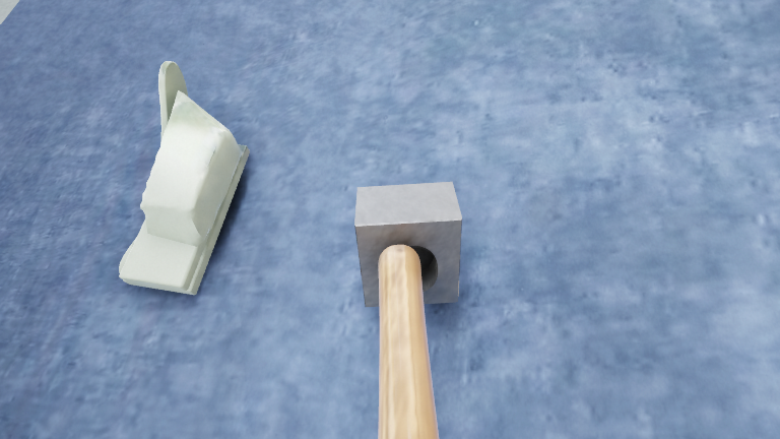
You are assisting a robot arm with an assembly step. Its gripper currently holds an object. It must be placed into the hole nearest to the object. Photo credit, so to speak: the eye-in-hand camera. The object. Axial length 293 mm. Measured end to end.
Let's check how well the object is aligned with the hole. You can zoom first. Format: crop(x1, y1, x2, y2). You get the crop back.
crop(250, 169, 520, 439)
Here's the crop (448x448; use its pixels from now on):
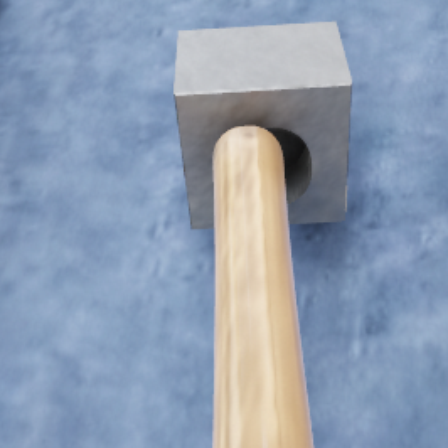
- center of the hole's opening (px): [269, 169]
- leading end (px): [248, 158]
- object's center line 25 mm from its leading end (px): [251, 220]
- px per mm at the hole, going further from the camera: 2.5
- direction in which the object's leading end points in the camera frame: [-0.02, -0.57, 0.82]
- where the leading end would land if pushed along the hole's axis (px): [247, 152]
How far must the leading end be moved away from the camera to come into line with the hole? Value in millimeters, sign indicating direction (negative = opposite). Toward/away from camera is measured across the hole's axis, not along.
7
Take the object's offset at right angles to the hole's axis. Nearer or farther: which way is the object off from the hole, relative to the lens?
Nearer
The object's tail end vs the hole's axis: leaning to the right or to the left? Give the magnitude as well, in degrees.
0°
